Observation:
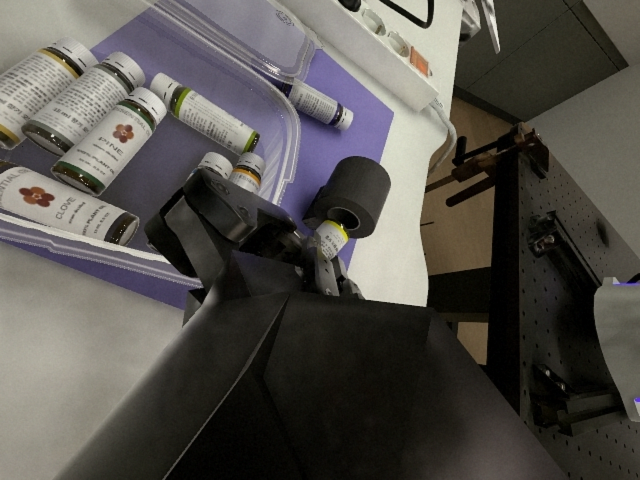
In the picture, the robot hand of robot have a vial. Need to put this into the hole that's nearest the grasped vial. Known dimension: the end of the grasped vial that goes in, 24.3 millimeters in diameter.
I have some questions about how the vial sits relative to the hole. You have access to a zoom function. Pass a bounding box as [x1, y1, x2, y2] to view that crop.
[290, 190, 390, 290]
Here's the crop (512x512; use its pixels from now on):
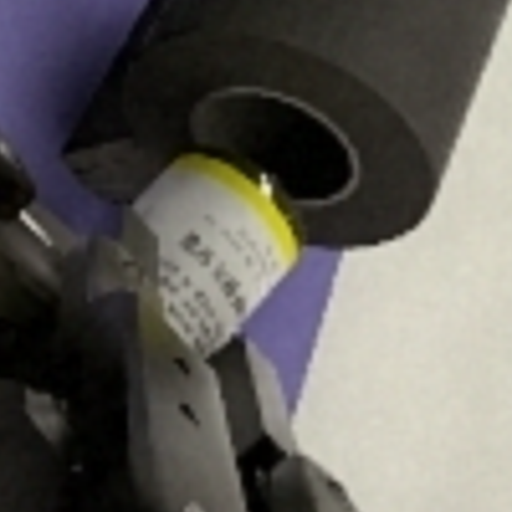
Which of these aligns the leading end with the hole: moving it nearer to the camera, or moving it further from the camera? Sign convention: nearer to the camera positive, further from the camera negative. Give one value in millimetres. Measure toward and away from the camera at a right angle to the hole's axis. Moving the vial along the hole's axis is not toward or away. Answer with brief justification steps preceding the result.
Leading end at (245, 199), hole at (273, 149)
Gap along the axis ≈ 8.1 mm
Pushed straight in, it lands at (264, 159)
Its miss has a component of 13.1 px further from the camera
Scale that way ≈ 3.6 px/mm
Offset = 13.1 / 3.6 = 3.6 mm
Answer: 3.6
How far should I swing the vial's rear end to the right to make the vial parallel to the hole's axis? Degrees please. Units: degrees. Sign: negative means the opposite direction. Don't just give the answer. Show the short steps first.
Leading end at (245, 199)
10 mm back along its center line: (206, 243)
If it were straight, that would be at (221, 250)
The difference has a component of 16.7 px to the left
At about 6.64 px/mm, that's 16.7 / 6.64 = 2.5 mm
Its rear end leans asin(2.5 / 10) = 14° that way, so its leading end points to the right
Answer: 14
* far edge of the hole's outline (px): (254, 189)
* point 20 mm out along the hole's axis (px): (225, 251)
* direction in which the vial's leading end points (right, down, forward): [0.62, -0.67, 0.40]
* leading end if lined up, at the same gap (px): (254, 190)
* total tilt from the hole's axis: 15°
